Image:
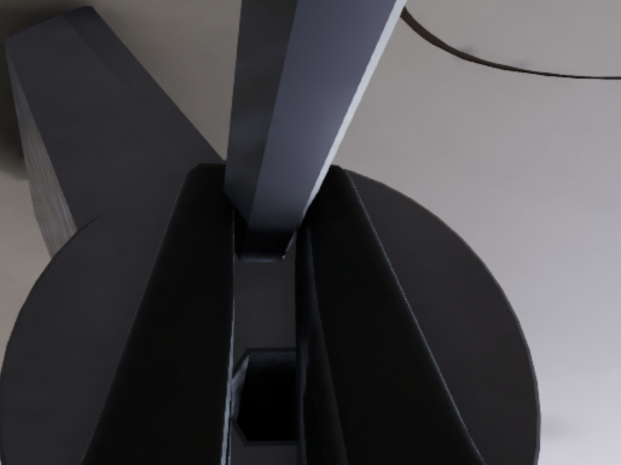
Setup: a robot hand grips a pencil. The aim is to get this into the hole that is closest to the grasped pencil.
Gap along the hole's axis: 27.8 mm
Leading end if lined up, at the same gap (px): [302, 294]
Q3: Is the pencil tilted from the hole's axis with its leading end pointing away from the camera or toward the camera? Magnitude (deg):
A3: Away, 16°
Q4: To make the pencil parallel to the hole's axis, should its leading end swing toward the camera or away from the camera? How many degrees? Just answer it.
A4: Toward, 16°
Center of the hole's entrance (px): [276, 395]
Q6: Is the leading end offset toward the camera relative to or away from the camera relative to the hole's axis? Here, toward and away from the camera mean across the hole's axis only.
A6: Away
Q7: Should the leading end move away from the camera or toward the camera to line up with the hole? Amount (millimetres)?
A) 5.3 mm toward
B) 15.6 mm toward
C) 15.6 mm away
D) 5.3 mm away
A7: A
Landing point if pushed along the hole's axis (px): [241, 339]
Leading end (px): [260, 227]
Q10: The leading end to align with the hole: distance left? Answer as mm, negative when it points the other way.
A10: -4.7
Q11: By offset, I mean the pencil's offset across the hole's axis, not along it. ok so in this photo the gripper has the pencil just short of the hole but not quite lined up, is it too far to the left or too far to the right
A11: too far to the left
